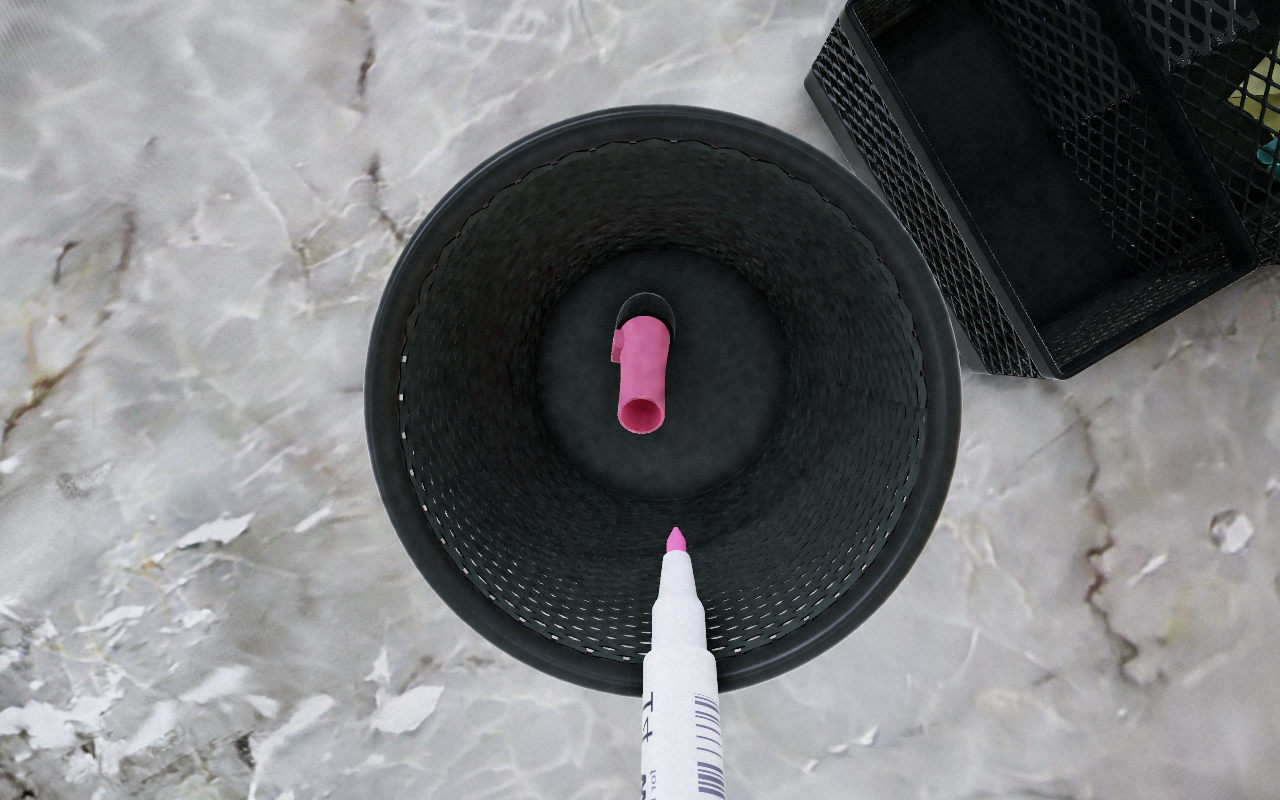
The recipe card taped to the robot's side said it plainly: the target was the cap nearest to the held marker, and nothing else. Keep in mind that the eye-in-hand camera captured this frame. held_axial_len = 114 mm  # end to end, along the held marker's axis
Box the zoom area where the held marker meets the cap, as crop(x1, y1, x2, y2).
crop(470, 370, 860, 760)
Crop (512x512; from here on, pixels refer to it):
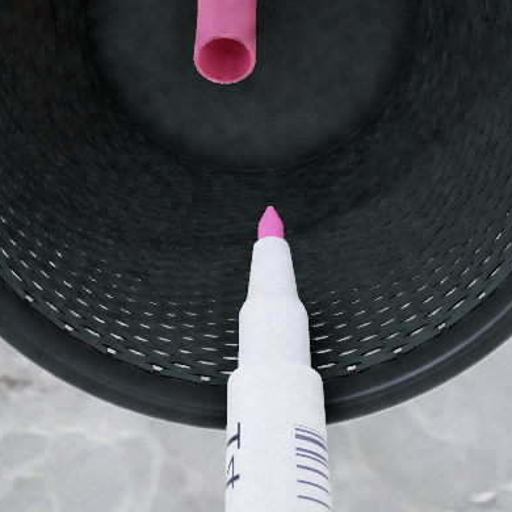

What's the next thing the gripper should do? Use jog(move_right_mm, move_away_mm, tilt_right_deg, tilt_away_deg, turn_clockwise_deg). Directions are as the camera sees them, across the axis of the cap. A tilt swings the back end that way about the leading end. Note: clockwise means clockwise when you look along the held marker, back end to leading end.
jog(-7.1, 0.1, 0, -7, 0)

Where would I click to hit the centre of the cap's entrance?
(224, 59)

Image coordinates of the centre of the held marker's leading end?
(270, 207)

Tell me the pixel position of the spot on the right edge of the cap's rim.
(251, 60)

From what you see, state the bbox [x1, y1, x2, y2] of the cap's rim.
[198, 38, 251, 80]

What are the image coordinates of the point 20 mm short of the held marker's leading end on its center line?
(274, 347)

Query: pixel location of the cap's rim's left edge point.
(198, 59)

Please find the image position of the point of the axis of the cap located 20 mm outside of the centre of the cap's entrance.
(221, 137)

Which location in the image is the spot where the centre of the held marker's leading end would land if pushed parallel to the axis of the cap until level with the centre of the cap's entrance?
(265, 59)
